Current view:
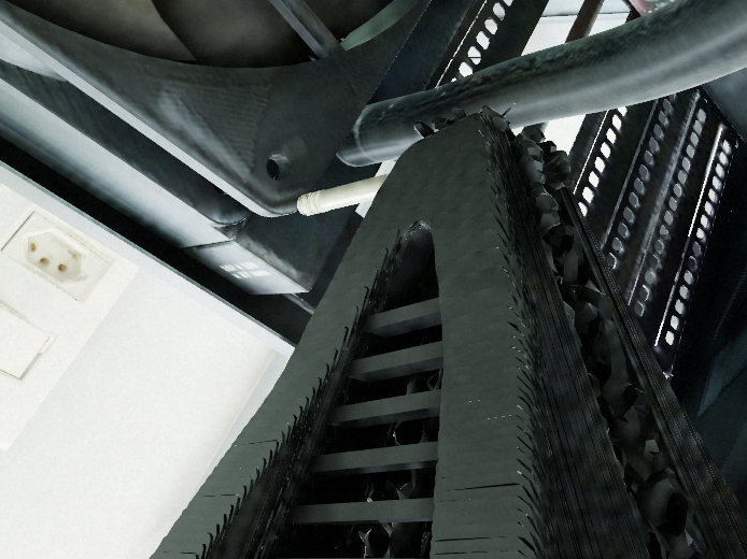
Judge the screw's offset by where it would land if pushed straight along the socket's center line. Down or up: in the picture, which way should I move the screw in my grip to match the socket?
up
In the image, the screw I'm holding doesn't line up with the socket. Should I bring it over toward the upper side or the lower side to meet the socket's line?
upper
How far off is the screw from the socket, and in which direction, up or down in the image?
7.0 mm down
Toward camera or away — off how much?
1.7 mm away from the camera.
